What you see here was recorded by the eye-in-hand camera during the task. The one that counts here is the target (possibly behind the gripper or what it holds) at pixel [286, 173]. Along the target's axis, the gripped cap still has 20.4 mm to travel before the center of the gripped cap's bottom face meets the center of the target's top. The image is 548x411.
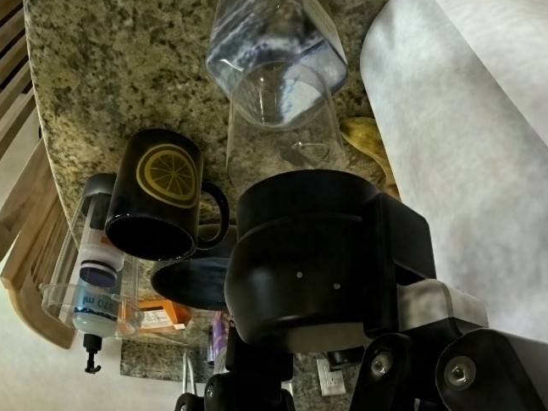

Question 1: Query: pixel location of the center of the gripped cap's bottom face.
(309, 212)
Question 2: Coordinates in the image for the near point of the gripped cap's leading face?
(306, 168)
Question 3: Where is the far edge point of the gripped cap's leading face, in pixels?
(312, 244)
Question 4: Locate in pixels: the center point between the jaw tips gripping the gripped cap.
(321, 240)
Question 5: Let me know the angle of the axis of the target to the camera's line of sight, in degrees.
51
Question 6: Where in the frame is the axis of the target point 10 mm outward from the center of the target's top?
(288, 195)
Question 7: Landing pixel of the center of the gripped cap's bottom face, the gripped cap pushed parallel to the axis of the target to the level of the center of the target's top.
(303, 165)
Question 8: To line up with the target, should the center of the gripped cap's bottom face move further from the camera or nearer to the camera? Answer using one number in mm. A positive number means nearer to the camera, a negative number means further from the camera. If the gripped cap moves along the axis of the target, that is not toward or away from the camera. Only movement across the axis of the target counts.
-3.8
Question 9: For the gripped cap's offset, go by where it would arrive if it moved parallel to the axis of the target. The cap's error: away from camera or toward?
Toward the camera.
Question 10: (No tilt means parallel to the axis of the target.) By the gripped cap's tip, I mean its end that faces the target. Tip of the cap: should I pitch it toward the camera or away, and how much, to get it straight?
Away, 2°
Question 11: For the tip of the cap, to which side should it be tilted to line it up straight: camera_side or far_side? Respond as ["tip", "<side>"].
["tip", "far_side"]
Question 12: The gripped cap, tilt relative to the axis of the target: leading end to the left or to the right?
Right
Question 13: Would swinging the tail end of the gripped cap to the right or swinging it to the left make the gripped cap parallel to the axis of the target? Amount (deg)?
2° right
